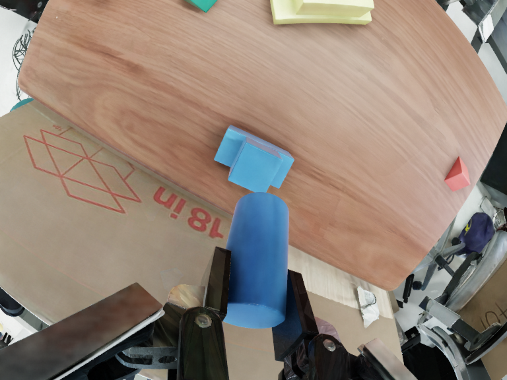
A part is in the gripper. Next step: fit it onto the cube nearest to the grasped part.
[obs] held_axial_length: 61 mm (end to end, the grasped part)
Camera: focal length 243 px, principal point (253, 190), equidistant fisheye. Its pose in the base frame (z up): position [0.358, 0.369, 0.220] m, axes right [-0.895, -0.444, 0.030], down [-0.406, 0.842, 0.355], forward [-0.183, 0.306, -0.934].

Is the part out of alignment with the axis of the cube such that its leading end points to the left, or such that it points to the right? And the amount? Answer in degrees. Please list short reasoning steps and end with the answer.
Leading end at (262, 211)
50 mm back along its center line: (250, 294)
If it were straight, that would be at (270, 270)
The difference has a component of 23.4 px to the left
At about 2.52 px/mm, that's 23.4 / 2.52 = 9.3 mm
Its tail end leans asin(9.3 / 50) = 11° that way, so its leading end points to the right
Final answer: 11° right

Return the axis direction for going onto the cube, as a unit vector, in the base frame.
[0.00, 0.00, -1.00]

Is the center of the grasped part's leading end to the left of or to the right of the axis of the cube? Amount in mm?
0.6 mm right

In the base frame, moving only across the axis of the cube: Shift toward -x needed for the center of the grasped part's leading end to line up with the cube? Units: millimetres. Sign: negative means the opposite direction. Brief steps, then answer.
Move to the right ≈ -0.6 mm, along [-0.83, -0.56, 0.00]
Move further from the camera ≈ -12.2 mm, along [-0.56, 0.83, 0.00]
x: -0.6 × -0.83 + -12.2 × -0.56 = 7.3 mm
Final answer: -7.3

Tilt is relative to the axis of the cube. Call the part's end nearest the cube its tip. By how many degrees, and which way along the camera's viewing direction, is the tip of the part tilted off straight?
18° toward the camera

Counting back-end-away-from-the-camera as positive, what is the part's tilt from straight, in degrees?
18 degrees

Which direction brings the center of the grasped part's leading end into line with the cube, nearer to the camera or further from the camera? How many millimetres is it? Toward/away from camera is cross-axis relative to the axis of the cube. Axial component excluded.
12.2 mm nearer

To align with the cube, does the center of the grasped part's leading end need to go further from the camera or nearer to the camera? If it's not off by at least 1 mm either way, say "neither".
Nearer

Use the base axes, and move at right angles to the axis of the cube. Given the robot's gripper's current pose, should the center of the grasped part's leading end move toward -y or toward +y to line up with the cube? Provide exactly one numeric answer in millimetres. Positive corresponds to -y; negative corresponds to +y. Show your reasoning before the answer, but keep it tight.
Move to the right ≈ -0.6 mm, along [-0.83, -0.56, 0.00]
Move further from the camera ≈ -12.2 mm, along [-0.56, 0.83, 0.00]
y: -0.6 × -0.56 + -12.2 × 0.83 = -9.8 mm
Final answer: 9.8

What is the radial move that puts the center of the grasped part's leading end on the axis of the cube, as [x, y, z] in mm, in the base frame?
[7.4, -9.8, 0.0]

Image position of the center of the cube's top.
(255, 170)

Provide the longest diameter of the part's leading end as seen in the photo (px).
54

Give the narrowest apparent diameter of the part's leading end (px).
38

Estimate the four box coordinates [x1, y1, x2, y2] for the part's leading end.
[235, 191, 289, 229]

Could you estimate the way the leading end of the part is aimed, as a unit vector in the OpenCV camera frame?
[0.12, -0.64, 0.76]

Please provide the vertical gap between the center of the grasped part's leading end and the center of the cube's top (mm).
40.6

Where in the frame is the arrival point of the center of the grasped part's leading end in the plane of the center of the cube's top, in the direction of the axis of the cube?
(258, 186)
